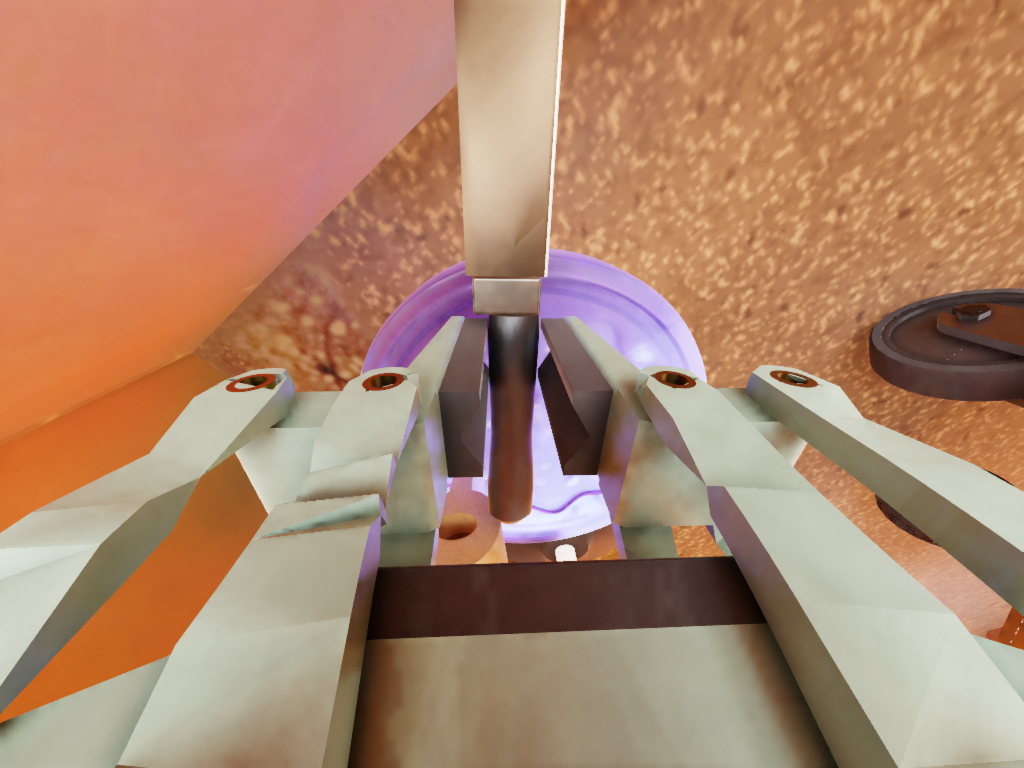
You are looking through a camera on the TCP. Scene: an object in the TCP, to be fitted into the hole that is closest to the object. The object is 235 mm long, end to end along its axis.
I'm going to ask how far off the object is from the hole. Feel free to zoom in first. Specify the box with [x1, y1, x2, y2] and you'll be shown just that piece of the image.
[400, 350, 650, 600]
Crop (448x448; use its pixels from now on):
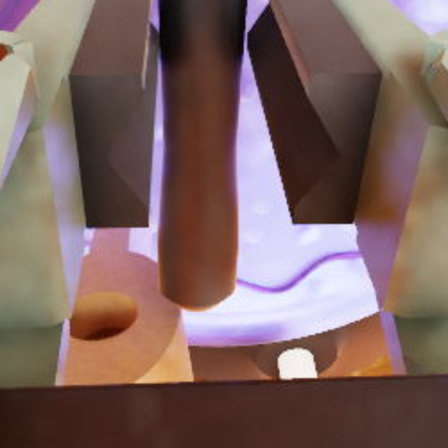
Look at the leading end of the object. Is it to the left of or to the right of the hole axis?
Right
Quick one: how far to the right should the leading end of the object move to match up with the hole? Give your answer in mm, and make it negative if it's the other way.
-24.4
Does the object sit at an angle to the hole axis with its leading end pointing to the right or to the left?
Left
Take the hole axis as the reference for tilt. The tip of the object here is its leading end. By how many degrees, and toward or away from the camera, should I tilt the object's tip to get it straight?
2 degrees, away from the camera.
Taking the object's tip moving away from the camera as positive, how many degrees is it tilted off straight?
-2°
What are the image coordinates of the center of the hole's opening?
[99, 315]
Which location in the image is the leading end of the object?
[197, 302]
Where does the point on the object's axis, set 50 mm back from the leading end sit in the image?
[200, 138]
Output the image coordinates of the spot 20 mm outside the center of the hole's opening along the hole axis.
[84, 262]
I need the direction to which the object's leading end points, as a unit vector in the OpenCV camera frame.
[-0.02, 0.89, 0.46]
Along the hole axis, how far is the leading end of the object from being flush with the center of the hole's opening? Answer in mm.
2.6 mm
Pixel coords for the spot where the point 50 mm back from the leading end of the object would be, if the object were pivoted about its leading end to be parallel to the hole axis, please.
[175, 148]
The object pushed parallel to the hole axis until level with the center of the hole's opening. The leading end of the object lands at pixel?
[197, 308]
